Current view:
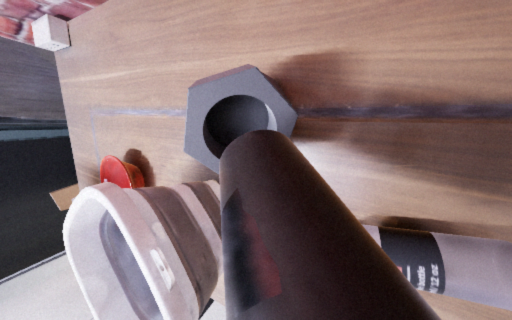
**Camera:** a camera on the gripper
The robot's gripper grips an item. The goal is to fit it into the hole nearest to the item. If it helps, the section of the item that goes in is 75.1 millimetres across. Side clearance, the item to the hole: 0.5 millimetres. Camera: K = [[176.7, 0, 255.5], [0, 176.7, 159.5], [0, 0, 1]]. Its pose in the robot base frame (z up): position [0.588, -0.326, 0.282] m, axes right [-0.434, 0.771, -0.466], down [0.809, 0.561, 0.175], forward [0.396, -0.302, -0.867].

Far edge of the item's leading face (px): x=263, y=185
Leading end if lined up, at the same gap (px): x=244, y=148
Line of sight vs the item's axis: 43°
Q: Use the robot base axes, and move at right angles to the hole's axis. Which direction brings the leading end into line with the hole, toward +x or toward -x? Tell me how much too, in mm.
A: -x, 8.5 mm
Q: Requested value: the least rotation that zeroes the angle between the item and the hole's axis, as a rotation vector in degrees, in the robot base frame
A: [9, -5, 4]
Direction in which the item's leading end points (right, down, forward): [-0.24, -0.63, 0.74]
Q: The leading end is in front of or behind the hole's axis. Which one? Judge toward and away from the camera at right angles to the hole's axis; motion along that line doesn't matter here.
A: Behind
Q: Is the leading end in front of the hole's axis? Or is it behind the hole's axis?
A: Behind
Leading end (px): x=257, y=162
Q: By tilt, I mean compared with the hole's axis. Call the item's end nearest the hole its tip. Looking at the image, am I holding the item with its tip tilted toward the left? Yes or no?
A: Yes
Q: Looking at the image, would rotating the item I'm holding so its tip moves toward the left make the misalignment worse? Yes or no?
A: Yes
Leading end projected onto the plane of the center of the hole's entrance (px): x=252, y=145
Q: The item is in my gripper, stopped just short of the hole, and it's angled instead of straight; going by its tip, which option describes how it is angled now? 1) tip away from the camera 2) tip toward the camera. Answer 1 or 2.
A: 2
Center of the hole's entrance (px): x=241, y=133
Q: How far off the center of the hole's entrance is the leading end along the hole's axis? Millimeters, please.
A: Hard to tell from this far: roughly 30 to 49 mm. A closer look would help.
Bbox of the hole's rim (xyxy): [203, 94, 276, 164]
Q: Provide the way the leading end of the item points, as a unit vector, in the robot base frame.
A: [-0.11, -0.76, -0.64]
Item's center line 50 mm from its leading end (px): x=275, y=206
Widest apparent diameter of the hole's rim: 74 px
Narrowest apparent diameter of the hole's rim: 69 px
